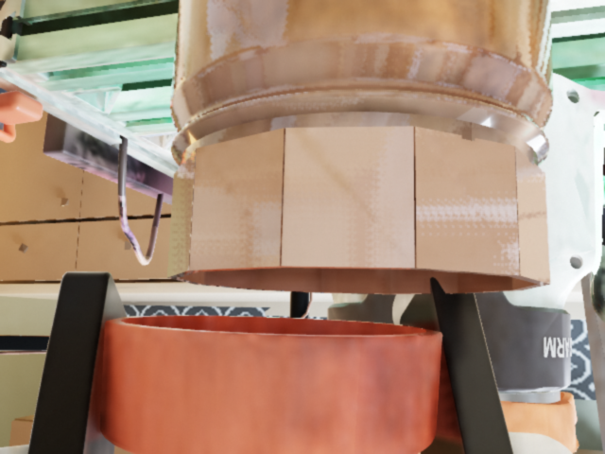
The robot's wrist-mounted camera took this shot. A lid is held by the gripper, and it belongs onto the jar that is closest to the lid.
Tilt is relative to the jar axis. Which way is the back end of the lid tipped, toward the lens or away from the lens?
Away from the lens

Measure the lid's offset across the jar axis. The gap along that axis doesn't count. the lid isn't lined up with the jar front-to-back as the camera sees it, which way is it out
back, away from the camera

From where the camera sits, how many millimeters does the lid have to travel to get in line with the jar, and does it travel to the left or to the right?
11.8 mm, to the right
